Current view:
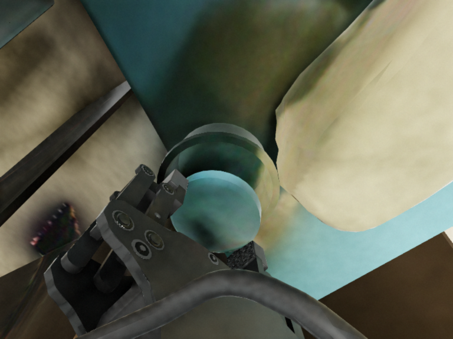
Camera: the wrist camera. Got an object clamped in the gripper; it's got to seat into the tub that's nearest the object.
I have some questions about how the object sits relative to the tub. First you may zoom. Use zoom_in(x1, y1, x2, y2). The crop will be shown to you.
zoom_in(90, 80, 300, 290)
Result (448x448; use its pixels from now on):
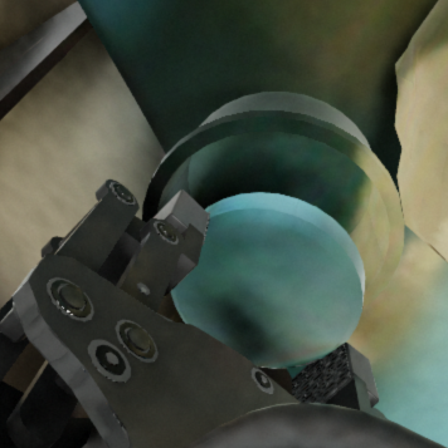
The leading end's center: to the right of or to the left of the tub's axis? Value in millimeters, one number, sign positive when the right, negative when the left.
1.0
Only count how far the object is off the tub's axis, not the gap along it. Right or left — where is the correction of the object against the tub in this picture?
Left
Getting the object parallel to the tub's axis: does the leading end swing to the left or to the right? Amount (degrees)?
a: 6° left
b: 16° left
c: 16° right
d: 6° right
a
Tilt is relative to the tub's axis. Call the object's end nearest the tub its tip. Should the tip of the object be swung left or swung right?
It should be swung left.
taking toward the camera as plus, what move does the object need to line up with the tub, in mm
-9.9 mm
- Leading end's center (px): (271, 270)
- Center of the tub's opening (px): (272, 235)
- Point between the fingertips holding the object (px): (252, 298)
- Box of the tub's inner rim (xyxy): [157, 131, 389, 324]
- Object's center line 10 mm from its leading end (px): (263, 296)
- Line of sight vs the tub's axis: 35°
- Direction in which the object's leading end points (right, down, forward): [0.16, -0.48, 0.86]
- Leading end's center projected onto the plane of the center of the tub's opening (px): (279, 206)
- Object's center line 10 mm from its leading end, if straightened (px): (268, 297)
